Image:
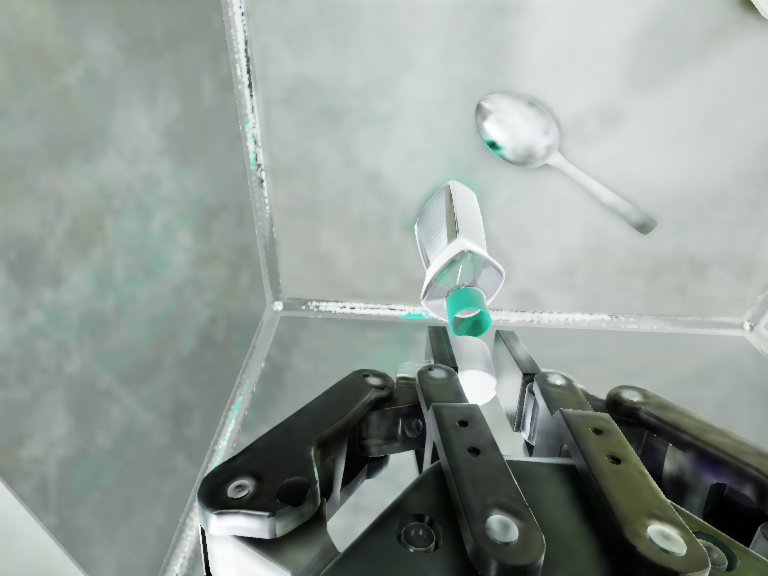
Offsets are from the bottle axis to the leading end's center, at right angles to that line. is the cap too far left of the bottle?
yes
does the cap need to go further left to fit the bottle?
no
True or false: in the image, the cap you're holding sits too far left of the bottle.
True
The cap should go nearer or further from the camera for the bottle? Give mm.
Further, 8 mm.
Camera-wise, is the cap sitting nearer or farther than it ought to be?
nearer
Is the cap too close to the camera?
Yes.
